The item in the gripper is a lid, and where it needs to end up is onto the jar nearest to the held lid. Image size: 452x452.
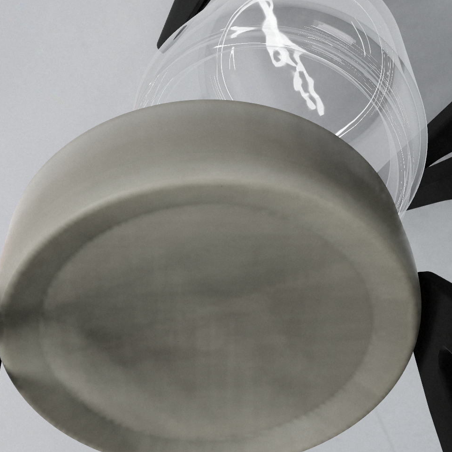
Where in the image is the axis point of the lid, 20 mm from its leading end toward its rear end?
[208, 351]

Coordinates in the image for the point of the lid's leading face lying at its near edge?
[267, 105]

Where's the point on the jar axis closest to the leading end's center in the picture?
[236, 247]

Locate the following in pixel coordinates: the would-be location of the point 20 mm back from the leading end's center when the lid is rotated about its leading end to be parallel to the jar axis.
[179, 341]

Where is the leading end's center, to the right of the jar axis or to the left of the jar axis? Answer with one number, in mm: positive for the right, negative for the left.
-4

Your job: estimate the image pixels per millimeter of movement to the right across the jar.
4.0

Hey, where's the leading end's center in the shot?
[205, 276]

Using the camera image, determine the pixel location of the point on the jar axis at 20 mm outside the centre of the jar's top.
[245, 220]

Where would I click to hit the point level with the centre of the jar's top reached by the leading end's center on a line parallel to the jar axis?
[233, 205]

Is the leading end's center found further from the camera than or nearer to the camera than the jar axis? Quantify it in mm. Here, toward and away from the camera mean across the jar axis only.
further, 10 mm

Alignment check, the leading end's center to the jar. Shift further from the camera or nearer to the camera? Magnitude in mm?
nearer, 10 mm

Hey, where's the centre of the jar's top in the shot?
[259, 179]

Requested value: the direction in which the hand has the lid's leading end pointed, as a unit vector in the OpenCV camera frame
[-0.02, -0.51, 0.86]

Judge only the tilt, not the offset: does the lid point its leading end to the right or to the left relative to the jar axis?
left

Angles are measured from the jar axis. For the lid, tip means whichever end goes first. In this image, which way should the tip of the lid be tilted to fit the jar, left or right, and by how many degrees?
Right, 16 degrees
